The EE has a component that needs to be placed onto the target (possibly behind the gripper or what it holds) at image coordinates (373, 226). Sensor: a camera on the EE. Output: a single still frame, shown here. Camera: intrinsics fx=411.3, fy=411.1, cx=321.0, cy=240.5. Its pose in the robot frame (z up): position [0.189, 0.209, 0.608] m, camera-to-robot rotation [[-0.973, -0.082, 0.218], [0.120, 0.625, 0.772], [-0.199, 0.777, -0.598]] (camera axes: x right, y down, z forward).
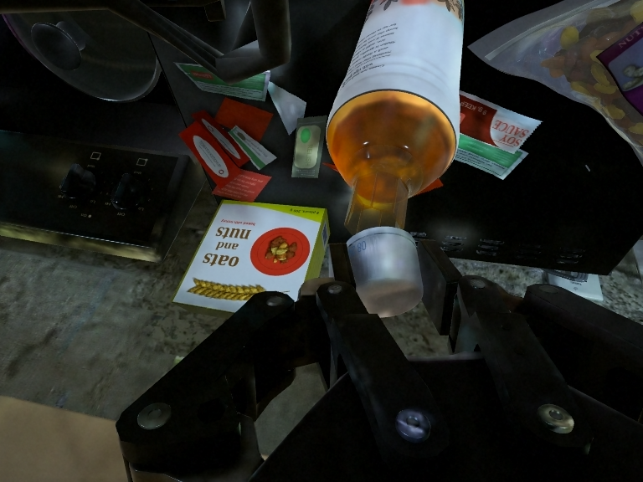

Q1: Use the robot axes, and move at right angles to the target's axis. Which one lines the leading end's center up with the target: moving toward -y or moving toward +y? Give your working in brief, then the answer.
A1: Move to the right ≈ -3.9 mm, along [-0.99, 0.11, 0.00]
Move further from the camera ≈ -5.4 mm, along [0.11, 0.99, 0.00]
y: -3.9 × 0.11 + -5.4 × 0.99 = -5.8 mm
Answer: -y
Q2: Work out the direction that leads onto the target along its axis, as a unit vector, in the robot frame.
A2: [0.00, 0.00, -1.00]
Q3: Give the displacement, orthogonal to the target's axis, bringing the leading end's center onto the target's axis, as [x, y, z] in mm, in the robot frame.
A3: [3.2, -5.8, 0.0]
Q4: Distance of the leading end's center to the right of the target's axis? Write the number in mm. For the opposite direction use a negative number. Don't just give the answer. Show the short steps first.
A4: Leading end at [379, 250], target at [373, 226]
Gap along the axis ≈ 7.9 mm
Pushed straight on, it lands at [381, 236]
Its miss has a component of 9.0 px to the right
Scale that way ≈ 2.34 px/mm
Offset = 9.0 / 2.34 = 3.8 mm
Answer: 3.8
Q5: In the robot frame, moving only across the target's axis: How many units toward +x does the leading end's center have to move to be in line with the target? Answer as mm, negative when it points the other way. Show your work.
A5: Move to the right ≈ -3.9 mm, along [-0.99, 0.11, 0.00]
Move further from the camera ≈ -5.4 mm, along [0.11, 0.99, 0.00]
x: -3.9 × -0.99 + -5.4 × 0.11 = 3.3 mm
Answer: 3.3
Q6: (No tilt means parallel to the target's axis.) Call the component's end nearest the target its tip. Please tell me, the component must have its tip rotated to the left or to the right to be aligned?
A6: To the right.
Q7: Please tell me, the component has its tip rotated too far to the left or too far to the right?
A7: Too far to the left.
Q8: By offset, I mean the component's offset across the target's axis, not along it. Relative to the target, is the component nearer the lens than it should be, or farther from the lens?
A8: Farther
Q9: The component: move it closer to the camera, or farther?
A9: Closer
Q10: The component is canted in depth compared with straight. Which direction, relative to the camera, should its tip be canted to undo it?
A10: Toward the camera
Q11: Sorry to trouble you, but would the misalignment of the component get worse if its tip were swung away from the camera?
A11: Yes
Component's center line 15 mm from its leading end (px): [383, 279]
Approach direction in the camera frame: [0.20, -0.78, 0.60]
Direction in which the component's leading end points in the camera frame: [-0.02, -0.77, 0.64]
